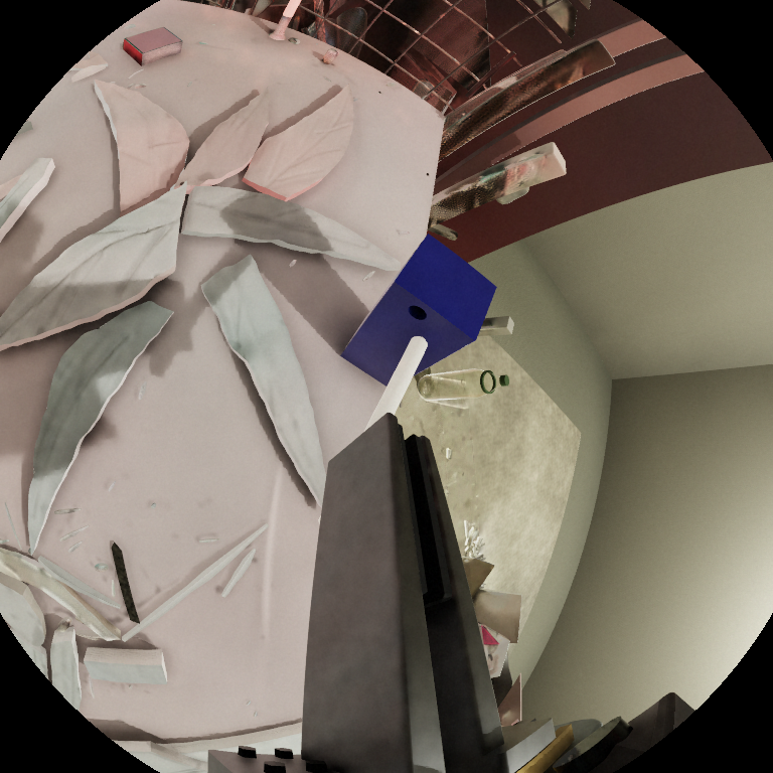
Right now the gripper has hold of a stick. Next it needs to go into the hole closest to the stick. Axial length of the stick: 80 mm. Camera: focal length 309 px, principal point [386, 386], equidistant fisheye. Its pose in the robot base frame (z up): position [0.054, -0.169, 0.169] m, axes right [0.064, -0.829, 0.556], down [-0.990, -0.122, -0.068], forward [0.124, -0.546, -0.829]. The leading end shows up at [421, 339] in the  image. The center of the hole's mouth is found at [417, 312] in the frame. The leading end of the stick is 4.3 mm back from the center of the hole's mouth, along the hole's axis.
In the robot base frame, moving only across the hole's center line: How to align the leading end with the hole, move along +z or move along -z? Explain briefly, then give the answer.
Move right ≈ -6.3 mm, along [-0.42, -0.79, 0.45]
Move farther from the camera ≈ -8.6 mm, along [-0.21, -0.40, -0.89]
z: -6.3 × 0.45 + -8.6 × -0.89 = 4.8 mm
So: +z
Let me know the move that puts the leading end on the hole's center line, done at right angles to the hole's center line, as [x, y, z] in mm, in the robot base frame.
[4.5, 8.4, 4.8]
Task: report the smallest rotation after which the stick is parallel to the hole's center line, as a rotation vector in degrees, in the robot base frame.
[1, 2, -3]
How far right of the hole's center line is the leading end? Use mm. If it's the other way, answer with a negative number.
6.3
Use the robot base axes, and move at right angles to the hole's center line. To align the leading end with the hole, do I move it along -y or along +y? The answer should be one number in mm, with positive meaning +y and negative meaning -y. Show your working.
Move right ≈ -6.3 mm, along [-0.42, -0.79, 0.45]
Move farther from the camera ≈ -8.6 mm, along [-0.21, -0.40, -0.89]
y: -6.3 × -0.79 + -8.6 × -0.4 = 8.4 mm
So: 8.4
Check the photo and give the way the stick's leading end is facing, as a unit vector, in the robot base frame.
[0.90, -0.43, 0.03]
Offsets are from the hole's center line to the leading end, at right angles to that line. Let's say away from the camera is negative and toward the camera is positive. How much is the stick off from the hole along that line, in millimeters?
-8.6 mm
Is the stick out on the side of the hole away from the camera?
Yes
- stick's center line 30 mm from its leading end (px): [388, 404]
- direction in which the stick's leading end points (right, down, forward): [0.43, -0.84, 0.32]
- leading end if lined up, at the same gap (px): [412, 320]
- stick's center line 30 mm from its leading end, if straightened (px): [387, 401]
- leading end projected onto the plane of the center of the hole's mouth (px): [425, 331]
